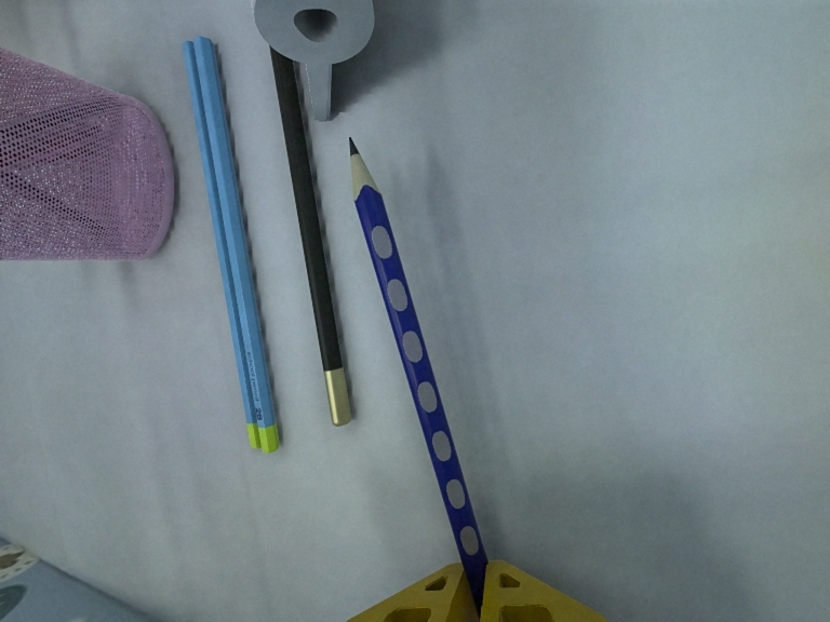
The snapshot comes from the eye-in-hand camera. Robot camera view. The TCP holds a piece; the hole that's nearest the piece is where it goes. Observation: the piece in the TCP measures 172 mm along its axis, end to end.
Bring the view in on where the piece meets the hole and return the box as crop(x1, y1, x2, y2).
crop(180, 0, 480, 300)
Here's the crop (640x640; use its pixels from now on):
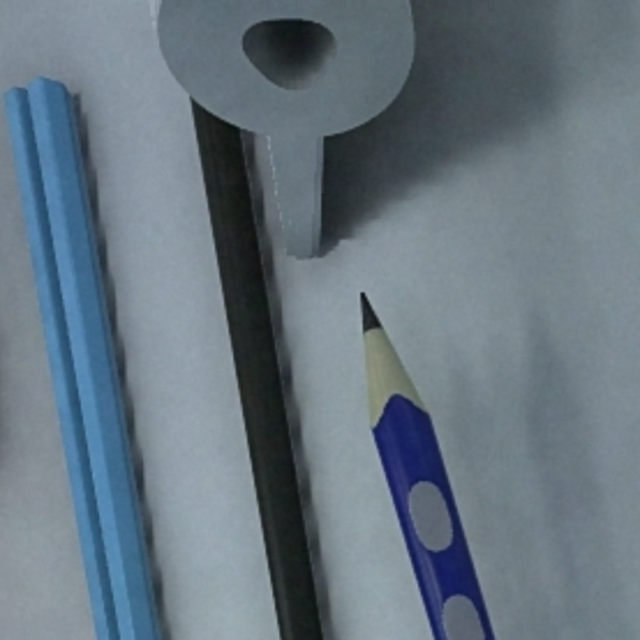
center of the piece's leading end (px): (362, 293)
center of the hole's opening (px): (291, 54)
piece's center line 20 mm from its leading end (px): (410, 457)
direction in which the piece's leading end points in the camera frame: [-0.28, -0.96, -0.08]
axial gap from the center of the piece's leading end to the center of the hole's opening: 21.4 mm
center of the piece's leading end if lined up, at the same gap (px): (324, 261)
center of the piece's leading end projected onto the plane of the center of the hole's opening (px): (333, 106)
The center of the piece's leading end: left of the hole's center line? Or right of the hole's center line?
right
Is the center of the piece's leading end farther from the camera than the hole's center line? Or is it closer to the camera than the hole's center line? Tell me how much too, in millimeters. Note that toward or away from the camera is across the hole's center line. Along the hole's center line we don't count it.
7.7 mm farther
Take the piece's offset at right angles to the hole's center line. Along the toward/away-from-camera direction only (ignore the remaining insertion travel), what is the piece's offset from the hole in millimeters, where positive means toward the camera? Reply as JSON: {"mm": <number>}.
{"mm": -7.7}
